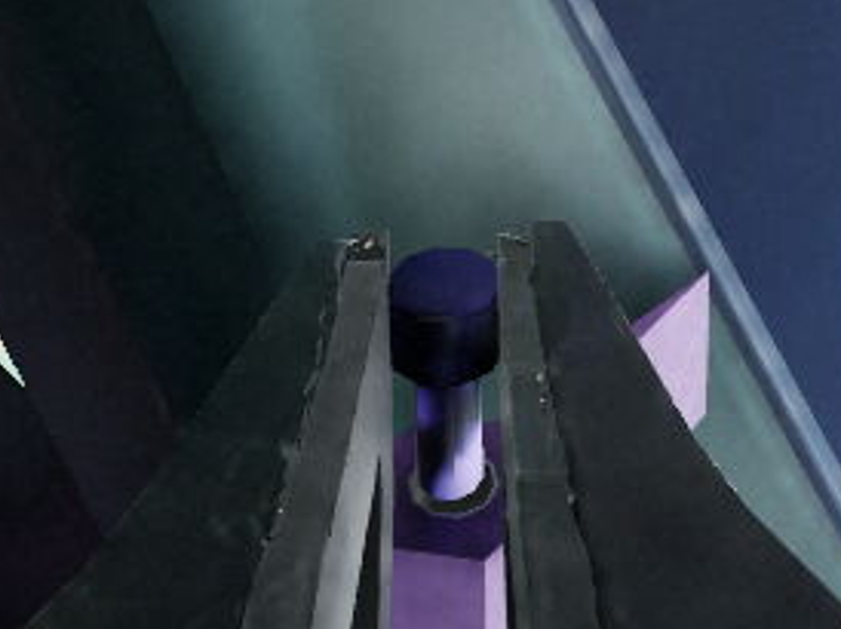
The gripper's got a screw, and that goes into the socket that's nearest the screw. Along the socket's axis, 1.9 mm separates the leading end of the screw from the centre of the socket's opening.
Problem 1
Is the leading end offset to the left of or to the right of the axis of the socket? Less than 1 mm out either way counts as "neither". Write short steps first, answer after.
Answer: Leading end at (449, 480), socket at (453, 482)
Gap along the axis ≈ 1.9 mm
Pushed straight in, it lands at (450, 501)
Its miss has a component of 3.5 px to the left
Scale that way ≈ 13.23 px/mm
Offset = 3.5 / 13.23 = 0.3 mm
Answer: neither

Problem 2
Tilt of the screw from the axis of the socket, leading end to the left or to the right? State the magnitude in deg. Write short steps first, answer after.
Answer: Leading end at (449, 480)
10 mm back along its center line: (446, 363)
If it were straight, that would be at (447, 362)
The difference has a component of 0.9 px to the left
At about 13.72 px/mm, that's 0.9 / 13.72 = 0.1 mm
Its back end leans asin(0.1 / 10) = 1° that way, so its leading end points to the right
Answer: Right, 1°

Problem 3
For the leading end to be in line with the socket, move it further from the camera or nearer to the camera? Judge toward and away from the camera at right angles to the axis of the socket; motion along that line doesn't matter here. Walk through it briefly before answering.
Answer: Leading end at (449, 480), socket at (453, 482)
Gap along the axis ≈ 1.9 mm
Pushed straight in, it lands at (450, 501)
Its miss has a component of 18.9 px nearer to the camera
Scale that way ≈ 9.96 px/mm
Offset = 18.9 / 9.96 = 1.9 mm
Answer: Further

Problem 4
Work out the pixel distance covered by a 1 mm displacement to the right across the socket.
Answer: 13.1
